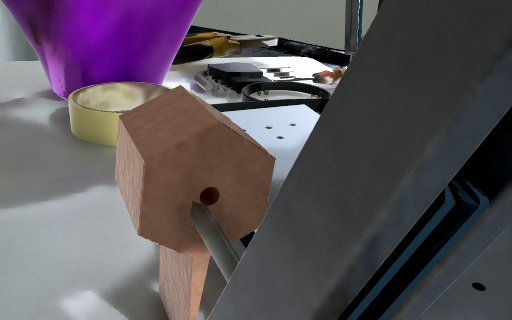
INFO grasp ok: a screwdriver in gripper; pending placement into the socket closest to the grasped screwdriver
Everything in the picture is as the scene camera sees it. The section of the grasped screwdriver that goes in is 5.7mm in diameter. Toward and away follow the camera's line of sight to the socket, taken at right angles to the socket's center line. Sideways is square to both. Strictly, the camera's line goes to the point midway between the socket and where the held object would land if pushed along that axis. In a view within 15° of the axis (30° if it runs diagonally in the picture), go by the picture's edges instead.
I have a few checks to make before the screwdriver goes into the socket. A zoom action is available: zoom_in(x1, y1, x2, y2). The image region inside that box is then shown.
zoom_in(130, 170, 240, 280)
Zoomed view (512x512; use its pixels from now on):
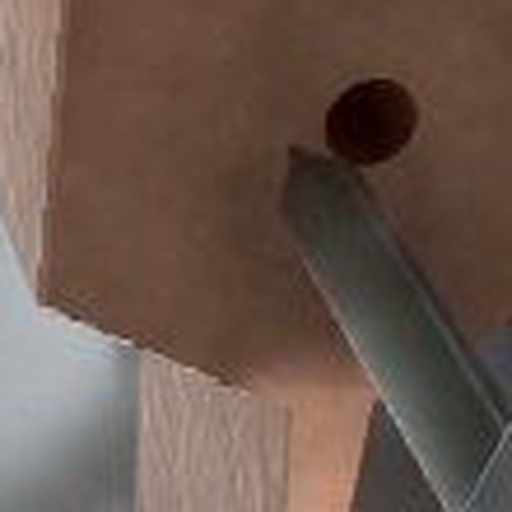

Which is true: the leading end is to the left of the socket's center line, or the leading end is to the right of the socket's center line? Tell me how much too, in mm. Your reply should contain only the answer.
5.0 mm left

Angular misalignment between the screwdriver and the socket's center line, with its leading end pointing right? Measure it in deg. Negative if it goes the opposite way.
1

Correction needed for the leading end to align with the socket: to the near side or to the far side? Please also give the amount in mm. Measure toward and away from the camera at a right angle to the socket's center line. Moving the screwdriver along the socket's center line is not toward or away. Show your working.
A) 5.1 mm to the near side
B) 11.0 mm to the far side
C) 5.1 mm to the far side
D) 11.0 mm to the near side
Leading end at (289, 144), socket at (371, 122)
Gap along the axis ≈ 4.3 mm
Pushed straight in, it lands at (269, 113)
Its miss has a component of 65.9 px to the near side
Scale that way ≈ 13.0 px/mm
Offset = 65.9 / 13.0 = 5.1 mm
So: C

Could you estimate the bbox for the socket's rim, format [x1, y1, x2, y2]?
[324, 79, 417, 166]

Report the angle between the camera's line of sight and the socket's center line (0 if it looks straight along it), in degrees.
34

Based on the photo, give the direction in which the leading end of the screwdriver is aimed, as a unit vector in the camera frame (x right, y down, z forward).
[-0.40, -0.42, 0.82]

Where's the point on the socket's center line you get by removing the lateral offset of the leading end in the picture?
(393, 153)
